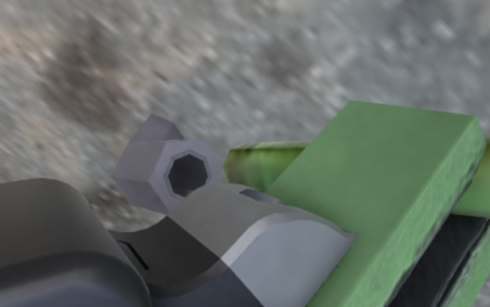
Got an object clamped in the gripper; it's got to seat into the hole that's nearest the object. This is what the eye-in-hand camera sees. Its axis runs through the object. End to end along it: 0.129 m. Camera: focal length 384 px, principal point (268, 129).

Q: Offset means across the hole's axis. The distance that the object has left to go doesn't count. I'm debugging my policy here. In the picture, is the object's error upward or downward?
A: Upward
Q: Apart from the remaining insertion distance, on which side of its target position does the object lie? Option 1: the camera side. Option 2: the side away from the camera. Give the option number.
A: 1
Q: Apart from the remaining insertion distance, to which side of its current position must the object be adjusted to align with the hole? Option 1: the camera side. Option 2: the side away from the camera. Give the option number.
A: 2
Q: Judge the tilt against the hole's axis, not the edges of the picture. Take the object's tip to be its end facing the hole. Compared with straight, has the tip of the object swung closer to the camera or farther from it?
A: closer
